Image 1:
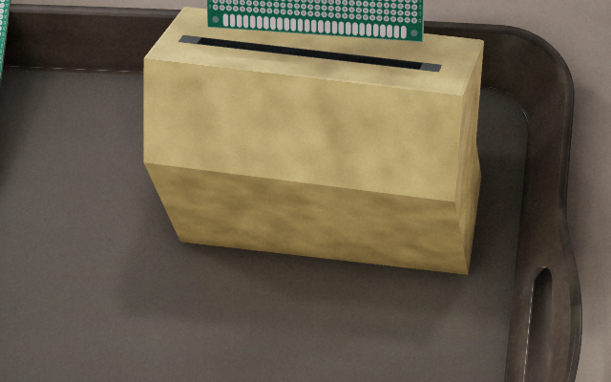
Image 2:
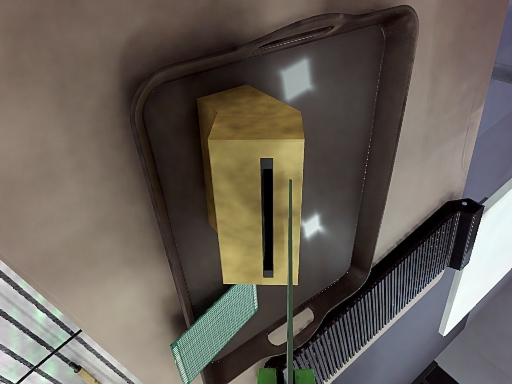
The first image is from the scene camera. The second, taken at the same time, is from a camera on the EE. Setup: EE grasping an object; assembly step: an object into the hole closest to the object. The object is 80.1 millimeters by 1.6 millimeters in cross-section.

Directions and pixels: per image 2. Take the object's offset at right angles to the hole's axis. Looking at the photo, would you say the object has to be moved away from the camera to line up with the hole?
Yes

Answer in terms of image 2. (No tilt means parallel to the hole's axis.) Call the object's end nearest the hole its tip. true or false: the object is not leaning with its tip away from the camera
true

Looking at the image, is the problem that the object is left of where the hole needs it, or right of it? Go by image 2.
It's right of it.

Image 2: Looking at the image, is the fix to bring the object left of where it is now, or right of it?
The fix is to bring it left.
